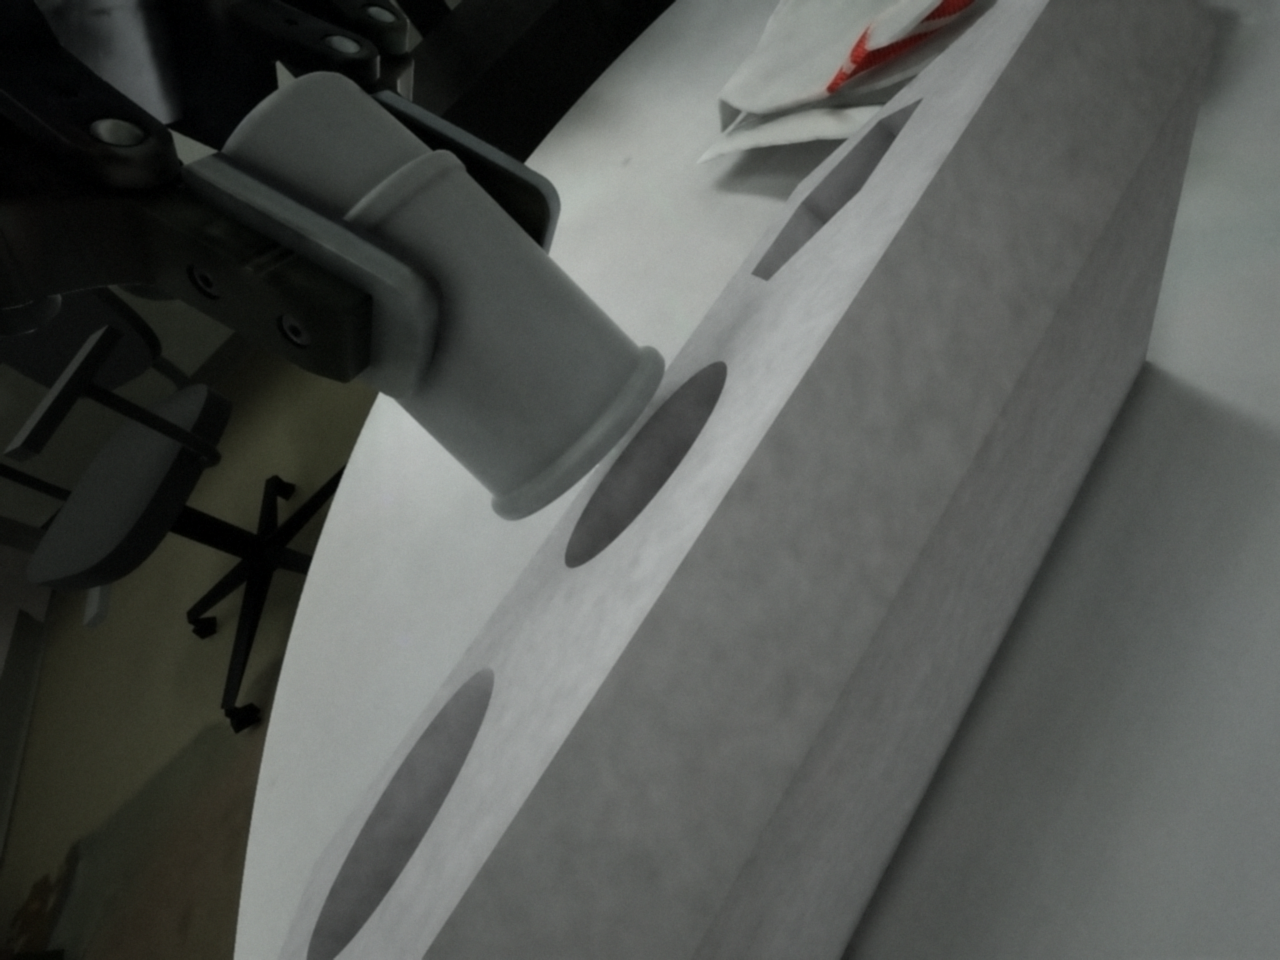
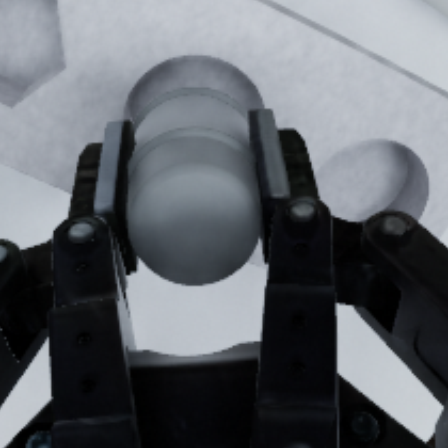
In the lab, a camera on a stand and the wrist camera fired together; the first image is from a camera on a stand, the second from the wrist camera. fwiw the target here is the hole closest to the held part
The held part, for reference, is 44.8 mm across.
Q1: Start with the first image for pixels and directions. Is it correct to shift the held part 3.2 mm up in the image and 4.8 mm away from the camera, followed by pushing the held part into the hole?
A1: Not yet. That move goes the wrong way. Swing the held part's rear end 8° down in the image and 8° away from the camera, pivoting on its leading end. Shift the held part 3.2 mm up in the image and 4.8 mm toward the camera. Then guide it straight in.
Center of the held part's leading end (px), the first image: [583, 438]
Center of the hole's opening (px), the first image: [641, 461]
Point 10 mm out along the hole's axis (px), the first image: [600, 430]
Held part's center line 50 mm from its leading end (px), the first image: [380, 236]
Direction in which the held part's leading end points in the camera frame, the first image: [0.66, 0.66, 0.36]
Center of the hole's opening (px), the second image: [194, 125]
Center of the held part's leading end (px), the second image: [194, 153]
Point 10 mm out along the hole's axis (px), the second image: [195, 136]
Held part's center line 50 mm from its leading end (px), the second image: [195, 198]
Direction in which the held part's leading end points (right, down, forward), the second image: [-0.09, -0.13, 0.99]
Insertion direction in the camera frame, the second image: [-0.10, -0.33, 0.94]
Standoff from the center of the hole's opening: 11.2 mm
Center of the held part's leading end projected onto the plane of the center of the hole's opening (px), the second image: [193, 140]
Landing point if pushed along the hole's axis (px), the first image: [627, 471]
